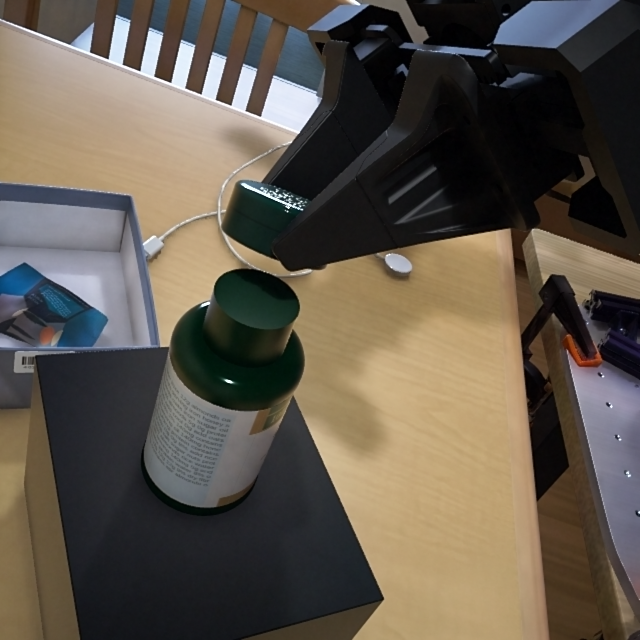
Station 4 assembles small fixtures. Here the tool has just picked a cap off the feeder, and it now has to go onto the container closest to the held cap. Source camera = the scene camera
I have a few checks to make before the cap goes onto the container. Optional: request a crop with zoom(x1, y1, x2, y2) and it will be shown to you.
zoom(170, 150, 390, 370)
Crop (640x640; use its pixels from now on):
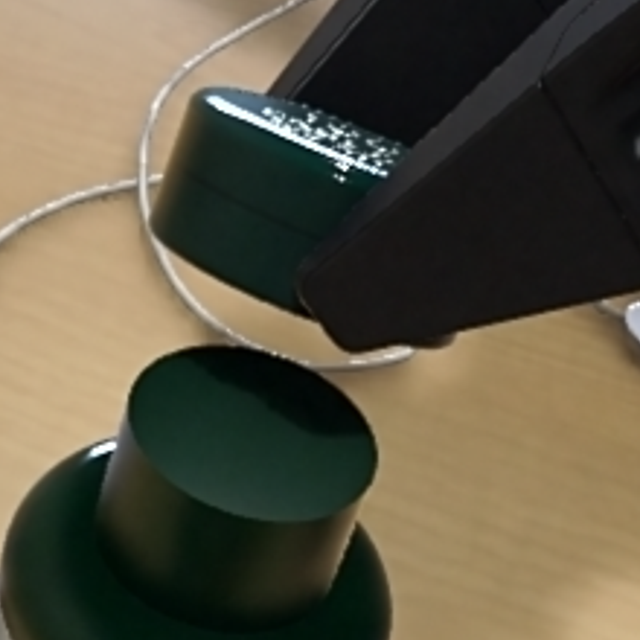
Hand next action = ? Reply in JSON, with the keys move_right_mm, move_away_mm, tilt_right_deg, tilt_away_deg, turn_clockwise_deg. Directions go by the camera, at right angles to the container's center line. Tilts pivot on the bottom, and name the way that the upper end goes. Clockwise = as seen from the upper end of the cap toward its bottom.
{"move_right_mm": 0.4, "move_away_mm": -12.1, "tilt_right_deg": -2, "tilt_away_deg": -25, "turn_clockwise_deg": 0}
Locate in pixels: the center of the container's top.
(254, 429)
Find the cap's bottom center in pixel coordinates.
(301, 283)
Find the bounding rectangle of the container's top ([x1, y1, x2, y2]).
[127, 344, 378, 522]
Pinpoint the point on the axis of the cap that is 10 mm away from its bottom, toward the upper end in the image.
(331, 206)
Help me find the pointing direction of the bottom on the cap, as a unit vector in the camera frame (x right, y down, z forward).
[-0.37, 0.89, 0.25]
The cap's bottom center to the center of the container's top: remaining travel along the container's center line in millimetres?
13.9 mm
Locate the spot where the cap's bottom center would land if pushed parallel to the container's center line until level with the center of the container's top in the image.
(271, 369)
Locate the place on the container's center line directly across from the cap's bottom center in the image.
(284, 342)
